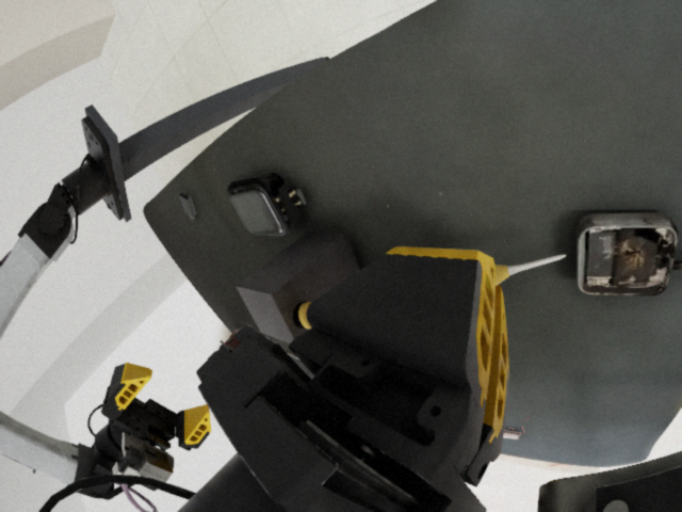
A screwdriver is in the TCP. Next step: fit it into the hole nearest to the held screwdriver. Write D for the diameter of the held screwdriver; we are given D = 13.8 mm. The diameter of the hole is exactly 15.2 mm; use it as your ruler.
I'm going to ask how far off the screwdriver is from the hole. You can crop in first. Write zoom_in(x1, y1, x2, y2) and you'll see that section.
zoom_in(240, 250, 350, 360)
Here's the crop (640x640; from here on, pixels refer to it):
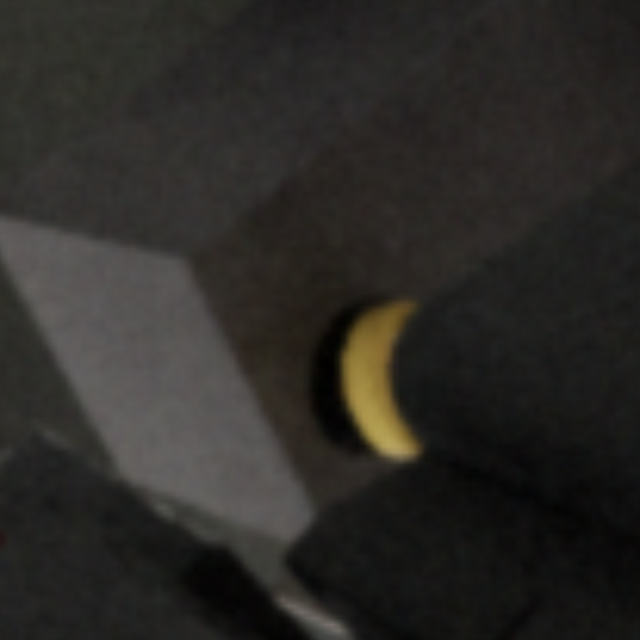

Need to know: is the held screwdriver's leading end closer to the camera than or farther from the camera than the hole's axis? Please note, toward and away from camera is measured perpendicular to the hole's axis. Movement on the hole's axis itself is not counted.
closer

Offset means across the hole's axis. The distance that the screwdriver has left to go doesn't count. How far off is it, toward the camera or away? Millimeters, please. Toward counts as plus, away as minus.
+2.7 mm

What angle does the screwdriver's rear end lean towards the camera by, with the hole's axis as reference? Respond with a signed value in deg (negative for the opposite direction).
-4

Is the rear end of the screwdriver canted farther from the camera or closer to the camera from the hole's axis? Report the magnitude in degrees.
farther, 4 deg

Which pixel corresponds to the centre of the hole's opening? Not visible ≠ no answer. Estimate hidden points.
(371, 375)

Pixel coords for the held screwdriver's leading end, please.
(385, 384)

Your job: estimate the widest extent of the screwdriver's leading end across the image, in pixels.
151 px

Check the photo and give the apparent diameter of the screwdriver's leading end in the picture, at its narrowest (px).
94 px

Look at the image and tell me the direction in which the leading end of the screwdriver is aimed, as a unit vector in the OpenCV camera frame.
[-0.83, 0.25, 0.49]

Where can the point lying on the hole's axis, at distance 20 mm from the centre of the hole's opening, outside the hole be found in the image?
(530, 414)

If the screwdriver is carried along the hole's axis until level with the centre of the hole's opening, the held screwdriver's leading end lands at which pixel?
(350, 374)

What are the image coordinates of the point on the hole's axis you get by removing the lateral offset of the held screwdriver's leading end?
(406, 384)
